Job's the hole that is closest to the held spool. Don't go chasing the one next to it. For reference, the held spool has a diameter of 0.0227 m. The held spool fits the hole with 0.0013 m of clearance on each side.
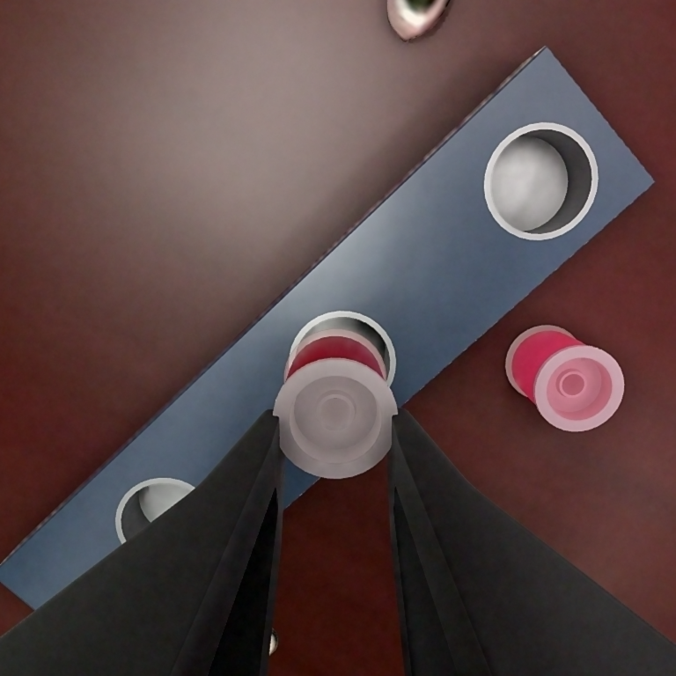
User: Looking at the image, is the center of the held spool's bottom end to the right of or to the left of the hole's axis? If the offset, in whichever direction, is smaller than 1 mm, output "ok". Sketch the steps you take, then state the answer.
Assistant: Leading end at (335, 377), hole at (342, 363)
Gap along the axis ≈ 25.2 mm
Pushed straight in, it lands at (334, 351)
Its miss has a component of 7.5 px to the left
Scale that way ≈ 3.77 px/mm
Offset = 7.5 / 3.77 = 2.0 mm
So: Left
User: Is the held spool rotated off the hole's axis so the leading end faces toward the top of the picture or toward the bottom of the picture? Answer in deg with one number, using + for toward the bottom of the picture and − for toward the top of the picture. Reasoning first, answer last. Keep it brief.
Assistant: Leading end at (335, 377)
20 mm back along its center line: (335, 406)
If it were straight, that would be at (335, 406)
The difference has a component of 0.2 px toward the bottom of the picture
At about 4.97 px/mm, that's 0.2 / 4.97 = 0.0 mm
Its rear end leans asin(0.0 / 20) = 0° that way
So: 0
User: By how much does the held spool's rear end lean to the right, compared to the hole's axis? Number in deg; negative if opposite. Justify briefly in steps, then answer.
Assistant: Leading end at (335, 377)
20 mm back along its center line: (335, 406)
If it were straight, that would be at (335, 406)
The difference has a component of 0.0 px to the left
At about 5.22 px/mm, that's 0.0 / 5.22 = 0.0 mm
Its rear end leans asin(0.0 / 20) = 0° that way
So: 0
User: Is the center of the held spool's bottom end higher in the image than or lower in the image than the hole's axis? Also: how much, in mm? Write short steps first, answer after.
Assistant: Leading end at (335, 377), hole at (342, 363)
Gap along the axis ≈ 25.2 mm
Pushed straight in, it lands at (334, 351)
Its miss has a component of 12.7 px toward the top of the picture
Scale that way ≈ 3.66 px/mm
Offset = 12.7 / 3.66 = 3.5 mm
So: 3.5 mm higher
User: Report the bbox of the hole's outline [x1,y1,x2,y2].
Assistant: [294, 316, 390, 409]
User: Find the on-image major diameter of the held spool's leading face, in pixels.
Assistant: 102
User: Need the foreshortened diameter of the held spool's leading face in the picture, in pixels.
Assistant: 97
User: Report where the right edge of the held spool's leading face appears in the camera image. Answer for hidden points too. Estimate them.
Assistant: (386, 377)
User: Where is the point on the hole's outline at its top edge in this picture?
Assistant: (342, 316)
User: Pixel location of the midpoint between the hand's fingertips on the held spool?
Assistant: (336, 433)
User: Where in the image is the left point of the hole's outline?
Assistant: (294, 363)
